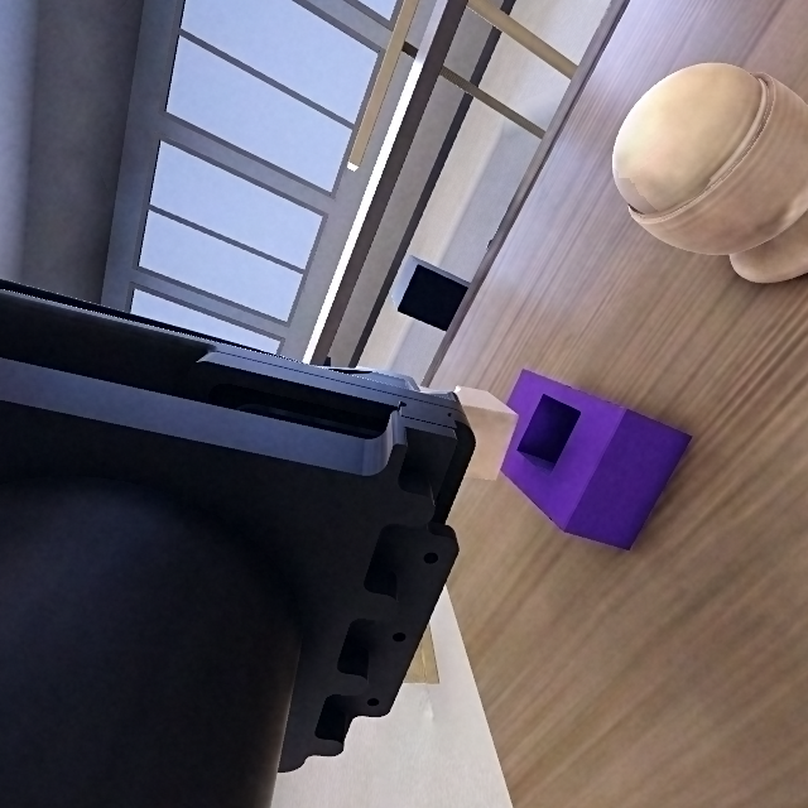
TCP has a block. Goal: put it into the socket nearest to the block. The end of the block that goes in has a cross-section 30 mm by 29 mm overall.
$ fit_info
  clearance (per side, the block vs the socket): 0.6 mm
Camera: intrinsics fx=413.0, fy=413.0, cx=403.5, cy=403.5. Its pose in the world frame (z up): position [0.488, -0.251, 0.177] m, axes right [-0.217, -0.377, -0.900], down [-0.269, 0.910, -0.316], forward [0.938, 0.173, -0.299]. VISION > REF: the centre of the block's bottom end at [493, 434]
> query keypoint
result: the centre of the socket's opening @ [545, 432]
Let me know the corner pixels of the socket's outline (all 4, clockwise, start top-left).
[543, 393], [581, 411], [549, 477], [515, 450]
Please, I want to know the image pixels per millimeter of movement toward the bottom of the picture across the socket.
2.2
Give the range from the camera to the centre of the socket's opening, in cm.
20.0 cm
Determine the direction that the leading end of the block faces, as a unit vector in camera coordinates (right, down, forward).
[0.93, 0.17, 0.33]
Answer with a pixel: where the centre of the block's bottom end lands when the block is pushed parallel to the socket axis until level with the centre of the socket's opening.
[544, 452]
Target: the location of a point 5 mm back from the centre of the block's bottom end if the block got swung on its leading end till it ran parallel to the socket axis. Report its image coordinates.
[483, 430]
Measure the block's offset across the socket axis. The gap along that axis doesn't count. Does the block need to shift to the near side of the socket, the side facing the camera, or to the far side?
far
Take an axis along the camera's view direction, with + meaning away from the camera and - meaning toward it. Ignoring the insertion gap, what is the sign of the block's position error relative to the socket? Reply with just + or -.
-
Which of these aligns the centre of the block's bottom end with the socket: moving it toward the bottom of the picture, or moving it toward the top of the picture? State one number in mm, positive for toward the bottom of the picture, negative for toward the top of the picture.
-8.5
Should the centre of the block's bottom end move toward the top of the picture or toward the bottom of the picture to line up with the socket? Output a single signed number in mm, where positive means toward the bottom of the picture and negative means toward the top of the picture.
-8.5
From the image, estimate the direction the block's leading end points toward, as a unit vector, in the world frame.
[0.06, -0.13, -0.99]
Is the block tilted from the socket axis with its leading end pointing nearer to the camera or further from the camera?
Further
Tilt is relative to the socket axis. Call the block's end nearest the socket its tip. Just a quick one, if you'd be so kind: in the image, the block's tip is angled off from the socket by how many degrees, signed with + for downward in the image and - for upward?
-8°
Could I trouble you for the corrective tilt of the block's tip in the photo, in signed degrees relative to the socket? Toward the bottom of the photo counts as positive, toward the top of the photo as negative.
+8°
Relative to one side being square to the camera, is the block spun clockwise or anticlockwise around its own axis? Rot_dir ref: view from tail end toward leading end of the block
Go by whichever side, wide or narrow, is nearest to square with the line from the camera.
Clockwise
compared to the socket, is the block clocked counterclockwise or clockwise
clockwise
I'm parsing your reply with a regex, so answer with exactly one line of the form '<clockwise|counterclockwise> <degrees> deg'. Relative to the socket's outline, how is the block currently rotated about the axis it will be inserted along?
clockwise 4 deg
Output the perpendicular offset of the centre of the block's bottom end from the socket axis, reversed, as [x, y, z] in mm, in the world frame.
[4.9, -7.8, 0.0]
